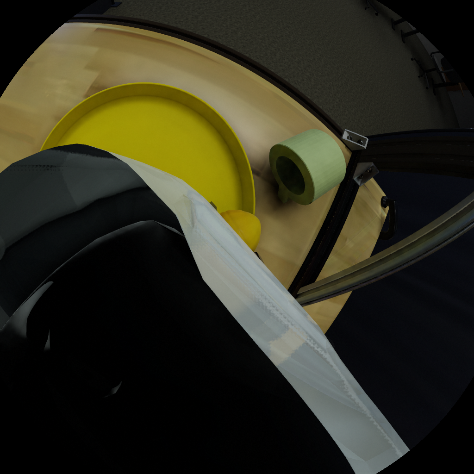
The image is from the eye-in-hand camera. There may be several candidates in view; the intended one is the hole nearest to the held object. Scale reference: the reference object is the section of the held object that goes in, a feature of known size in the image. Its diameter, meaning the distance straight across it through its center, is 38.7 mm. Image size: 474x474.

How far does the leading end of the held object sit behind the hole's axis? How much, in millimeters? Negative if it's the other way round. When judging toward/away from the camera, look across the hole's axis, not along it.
-17.6

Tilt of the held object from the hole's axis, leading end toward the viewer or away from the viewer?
Toward

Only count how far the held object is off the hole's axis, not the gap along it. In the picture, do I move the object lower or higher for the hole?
Move it higher in the picture.

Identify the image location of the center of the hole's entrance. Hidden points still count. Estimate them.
(289, 175)

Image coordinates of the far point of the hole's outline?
(282, 181)

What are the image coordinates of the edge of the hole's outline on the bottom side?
(301, 194)

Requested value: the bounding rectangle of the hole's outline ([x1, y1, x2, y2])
[276, 156, 304, 195]

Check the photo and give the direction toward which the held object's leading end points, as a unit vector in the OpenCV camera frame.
[0.85, -0.53, 0.03]

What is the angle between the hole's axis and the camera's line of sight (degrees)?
61 degrees

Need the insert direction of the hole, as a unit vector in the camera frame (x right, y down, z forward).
[0.84, -0.54, 0.11]

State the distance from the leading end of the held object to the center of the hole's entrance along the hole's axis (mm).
51.4 mm

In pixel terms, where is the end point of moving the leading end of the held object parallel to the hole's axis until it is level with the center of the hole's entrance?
(309, 187)

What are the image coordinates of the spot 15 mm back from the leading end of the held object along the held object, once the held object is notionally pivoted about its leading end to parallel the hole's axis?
(241, 231)
